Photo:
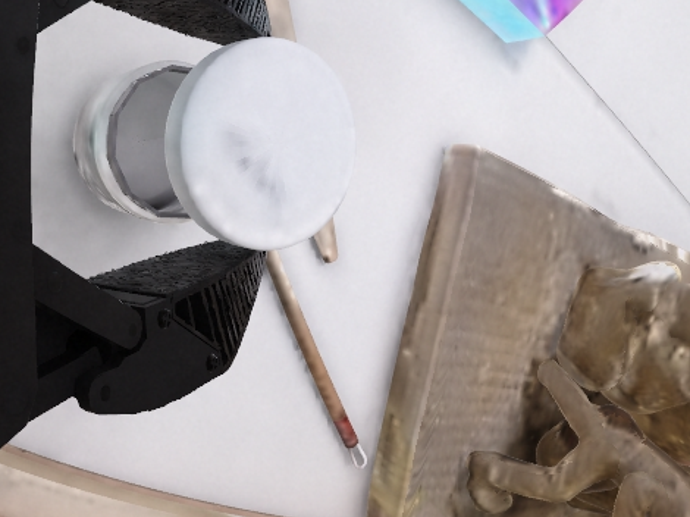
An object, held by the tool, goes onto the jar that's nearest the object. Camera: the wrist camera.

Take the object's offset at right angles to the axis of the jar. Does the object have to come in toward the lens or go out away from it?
in
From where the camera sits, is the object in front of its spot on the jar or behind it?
behind
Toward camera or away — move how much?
6.5 mm toward the camera.
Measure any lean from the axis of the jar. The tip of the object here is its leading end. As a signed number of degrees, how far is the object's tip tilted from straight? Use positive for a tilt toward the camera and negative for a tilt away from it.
+4°
